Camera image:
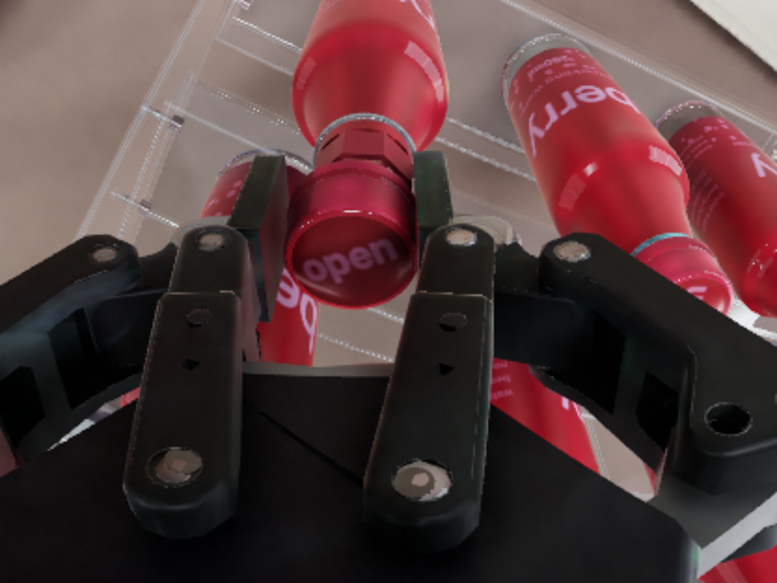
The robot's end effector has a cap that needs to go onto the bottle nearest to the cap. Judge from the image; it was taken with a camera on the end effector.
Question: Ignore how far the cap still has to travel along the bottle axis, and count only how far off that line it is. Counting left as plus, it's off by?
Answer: 1.5 mm
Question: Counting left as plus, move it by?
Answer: -1.5 mm
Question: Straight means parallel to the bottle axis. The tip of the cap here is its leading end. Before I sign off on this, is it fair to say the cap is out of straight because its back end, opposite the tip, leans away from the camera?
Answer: Yes
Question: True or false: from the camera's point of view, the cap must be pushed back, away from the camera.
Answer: False
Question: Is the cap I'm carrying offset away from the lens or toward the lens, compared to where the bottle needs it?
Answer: It's offset away from the lens.
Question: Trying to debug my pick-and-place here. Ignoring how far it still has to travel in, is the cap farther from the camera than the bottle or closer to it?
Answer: Farther
